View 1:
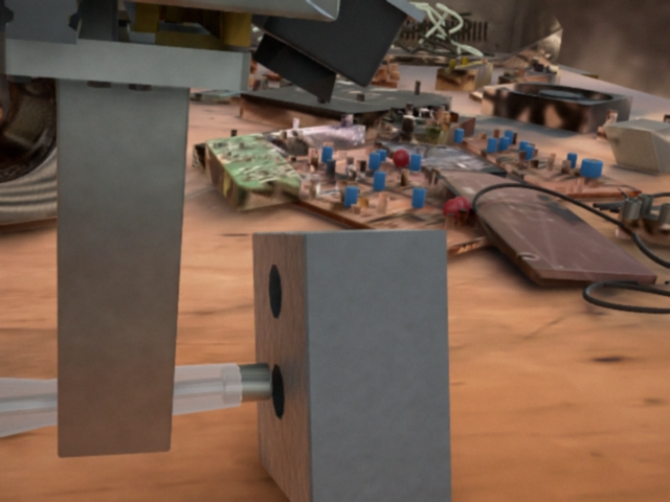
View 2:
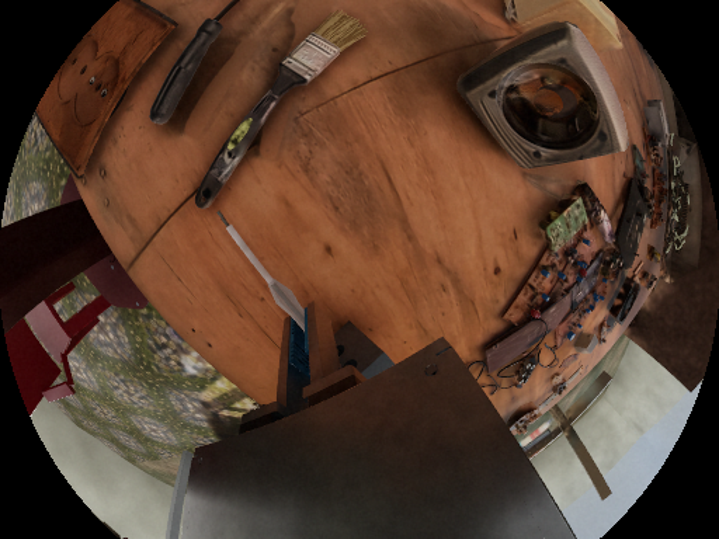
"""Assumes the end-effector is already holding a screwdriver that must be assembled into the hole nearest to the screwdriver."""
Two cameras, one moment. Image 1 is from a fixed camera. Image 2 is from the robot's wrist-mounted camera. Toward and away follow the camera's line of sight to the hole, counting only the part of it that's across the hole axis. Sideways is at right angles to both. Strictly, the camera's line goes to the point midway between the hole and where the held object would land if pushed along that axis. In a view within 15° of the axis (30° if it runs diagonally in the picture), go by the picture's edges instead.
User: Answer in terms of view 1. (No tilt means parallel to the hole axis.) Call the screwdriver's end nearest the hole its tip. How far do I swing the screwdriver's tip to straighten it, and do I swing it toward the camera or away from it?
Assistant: 2°, away from the camera
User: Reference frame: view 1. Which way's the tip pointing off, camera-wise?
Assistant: Toward the camera.
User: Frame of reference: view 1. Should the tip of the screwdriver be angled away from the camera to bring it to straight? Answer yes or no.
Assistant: yes
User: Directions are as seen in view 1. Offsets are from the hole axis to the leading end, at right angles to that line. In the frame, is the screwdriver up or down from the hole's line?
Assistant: It's up from the line in the frame.
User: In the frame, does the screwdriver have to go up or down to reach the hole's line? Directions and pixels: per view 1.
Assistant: It has to go down in the frame.
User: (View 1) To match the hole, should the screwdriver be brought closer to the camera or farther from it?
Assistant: Farther
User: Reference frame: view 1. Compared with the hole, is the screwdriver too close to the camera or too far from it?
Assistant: Too close
